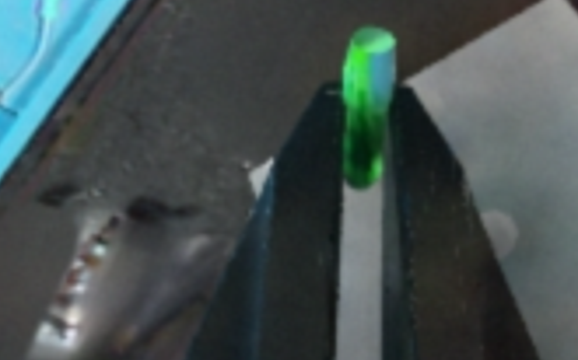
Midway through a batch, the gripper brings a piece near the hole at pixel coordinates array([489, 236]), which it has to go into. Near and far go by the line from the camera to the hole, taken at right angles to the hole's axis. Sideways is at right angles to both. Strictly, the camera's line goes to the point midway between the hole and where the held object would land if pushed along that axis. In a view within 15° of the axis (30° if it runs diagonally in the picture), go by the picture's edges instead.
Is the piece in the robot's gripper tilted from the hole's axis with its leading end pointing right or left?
left
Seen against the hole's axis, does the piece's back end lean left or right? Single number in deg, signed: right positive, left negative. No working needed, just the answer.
30
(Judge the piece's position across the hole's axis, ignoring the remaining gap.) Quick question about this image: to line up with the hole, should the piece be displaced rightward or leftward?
It should be displaced rightward.
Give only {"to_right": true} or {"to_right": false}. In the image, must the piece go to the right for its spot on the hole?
{"to_right": true}
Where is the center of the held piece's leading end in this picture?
(359, 178)
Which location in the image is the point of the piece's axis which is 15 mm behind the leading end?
(368, 103)
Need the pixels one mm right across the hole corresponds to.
6.0
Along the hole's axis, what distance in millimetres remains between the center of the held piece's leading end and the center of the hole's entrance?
25.5 mm
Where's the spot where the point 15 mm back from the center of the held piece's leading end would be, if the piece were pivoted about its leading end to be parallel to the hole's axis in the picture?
(316, 123)
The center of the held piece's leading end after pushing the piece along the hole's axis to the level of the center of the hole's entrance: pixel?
(419, 256)
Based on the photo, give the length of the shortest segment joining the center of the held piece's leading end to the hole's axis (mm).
12.5
